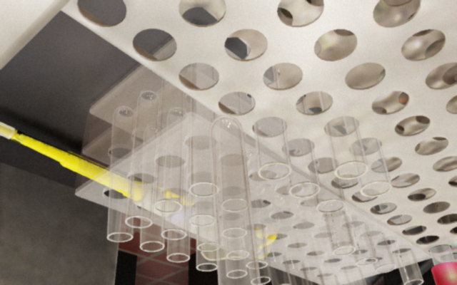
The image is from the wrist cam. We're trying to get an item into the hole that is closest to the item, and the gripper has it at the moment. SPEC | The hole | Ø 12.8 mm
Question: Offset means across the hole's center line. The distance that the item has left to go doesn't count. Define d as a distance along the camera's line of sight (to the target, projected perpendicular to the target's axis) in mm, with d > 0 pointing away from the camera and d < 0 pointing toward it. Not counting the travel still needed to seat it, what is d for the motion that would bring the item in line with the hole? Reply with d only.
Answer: -3.3

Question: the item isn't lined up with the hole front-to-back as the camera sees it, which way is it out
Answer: back, away from the camera

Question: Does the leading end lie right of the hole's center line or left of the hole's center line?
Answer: left

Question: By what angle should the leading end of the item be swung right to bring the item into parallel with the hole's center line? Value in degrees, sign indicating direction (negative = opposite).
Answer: +2

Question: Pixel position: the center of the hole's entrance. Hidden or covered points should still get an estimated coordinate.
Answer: (236, 104)

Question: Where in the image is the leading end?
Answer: (224, 118)

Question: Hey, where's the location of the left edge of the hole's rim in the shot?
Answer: (218, 105)

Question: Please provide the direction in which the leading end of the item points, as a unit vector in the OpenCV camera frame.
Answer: [-0.08, -0.81, 0.58]

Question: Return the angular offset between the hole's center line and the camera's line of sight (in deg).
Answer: 50

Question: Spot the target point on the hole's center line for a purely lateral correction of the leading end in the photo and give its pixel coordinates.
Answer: (237, 111)

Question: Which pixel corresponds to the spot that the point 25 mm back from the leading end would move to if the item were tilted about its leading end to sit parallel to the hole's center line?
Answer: (227, 181)

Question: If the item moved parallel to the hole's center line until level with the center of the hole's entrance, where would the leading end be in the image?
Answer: (224, 111)
